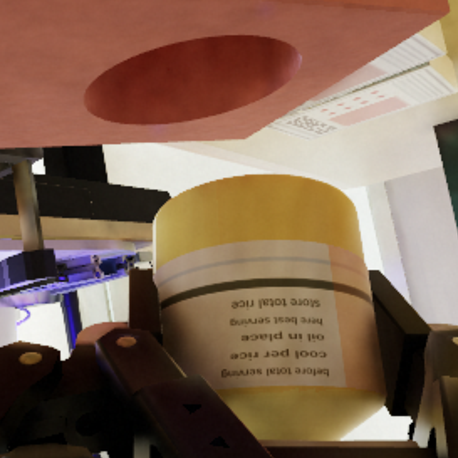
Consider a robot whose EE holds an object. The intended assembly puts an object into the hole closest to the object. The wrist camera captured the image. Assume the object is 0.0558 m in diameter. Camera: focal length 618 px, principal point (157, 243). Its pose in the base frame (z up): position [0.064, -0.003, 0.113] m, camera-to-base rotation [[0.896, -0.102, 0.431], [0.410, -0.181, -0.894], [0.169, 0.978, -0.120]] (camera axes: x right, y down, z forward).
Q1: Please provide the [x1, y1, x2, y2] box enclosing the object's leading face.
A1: [156, 168, 350, 251]

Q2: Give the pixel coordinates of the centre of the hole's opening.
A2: (191, 87)

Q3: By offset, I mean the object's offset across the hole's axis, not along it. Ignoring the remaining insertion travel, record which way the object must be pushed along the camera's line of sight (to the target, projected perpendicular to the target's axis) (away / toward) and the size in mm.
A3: Toward, 10.9 mm

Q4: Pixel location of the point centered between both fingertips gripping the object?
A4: (251, 298)

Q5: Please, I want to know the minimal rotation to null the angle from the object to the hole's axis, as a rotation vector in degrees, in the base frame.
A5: [11, 15, 0]

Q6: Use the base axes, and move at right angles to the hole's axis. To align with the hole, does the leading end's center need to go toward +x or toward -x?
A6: -x

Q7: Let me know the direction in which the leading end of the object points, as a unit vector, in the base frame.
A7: [0.25, -0.19, -0.95]

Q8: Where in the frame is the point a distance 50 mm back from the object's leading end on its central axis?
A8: (266, 401)

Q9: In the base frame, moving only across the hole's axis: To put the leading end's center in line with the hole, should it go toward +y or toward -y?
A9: +y

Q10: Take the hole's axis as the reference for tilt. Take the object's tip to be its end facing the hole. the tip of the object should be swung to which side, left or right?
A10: left

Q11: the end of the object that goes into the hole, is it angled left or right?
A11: right

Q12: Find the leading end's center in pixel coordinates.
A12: (252, 215)

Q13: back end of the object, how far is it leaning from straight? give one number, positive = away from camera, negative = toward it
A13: -17°

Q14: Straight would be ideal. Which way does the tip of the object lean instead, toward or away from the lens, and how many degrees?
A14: Away from the lens, 17°

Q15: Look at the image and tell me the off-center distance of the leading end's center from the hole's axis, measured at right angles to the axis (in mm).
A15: 14.4 mm
